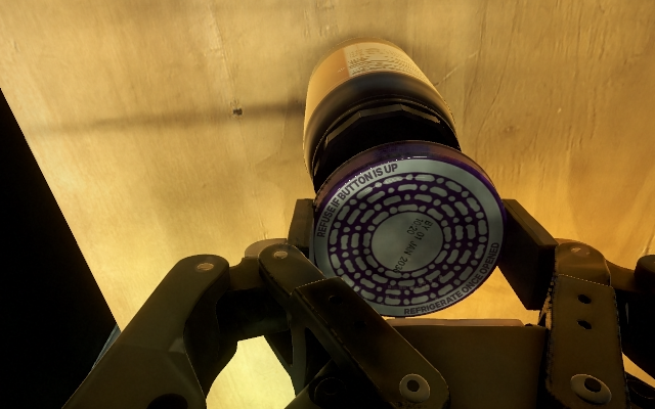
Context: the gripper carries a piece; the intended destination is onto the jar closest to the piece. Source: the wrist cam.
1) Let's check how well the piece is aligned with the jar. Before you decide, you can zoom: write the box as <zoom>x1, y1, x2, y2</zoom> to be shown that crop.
<zoom>210, 39, 580, 409</zoom>
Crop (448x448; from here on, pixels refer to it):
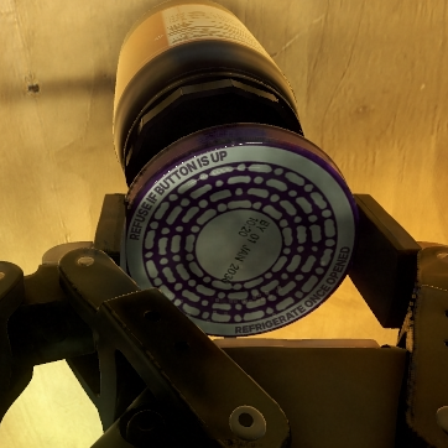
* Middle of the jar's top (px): (217, 174)
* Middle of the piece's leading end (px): (234, 231)
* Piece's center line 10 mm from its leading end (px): (239, 250)
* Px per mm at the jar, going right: 3.1
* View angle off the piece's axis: 33.7 degrees
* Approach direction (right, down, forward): [-0.01, -0.50, 0.87]
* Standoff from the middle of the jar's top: 27.1 mm
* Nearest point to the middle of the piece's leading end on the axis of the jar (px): (230, 217)
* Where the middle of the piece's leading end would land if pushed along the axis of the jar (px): (221, 186)
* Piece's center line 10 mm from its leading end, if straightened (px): (240, 251)
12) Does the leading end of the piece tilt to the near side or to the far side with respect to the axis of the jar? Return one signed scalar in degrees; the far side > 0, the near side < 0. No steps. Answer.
1.1
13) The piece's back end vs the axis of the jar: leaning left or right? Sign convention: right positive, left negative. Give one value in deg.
-0.6
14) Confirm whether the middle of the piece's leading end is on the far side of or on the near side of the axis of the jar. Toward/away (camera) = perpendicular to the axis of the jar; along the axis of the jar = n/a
Far side
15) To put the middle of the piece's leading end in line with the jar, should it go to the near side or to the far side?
Near side
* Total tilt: 1.3 degrees
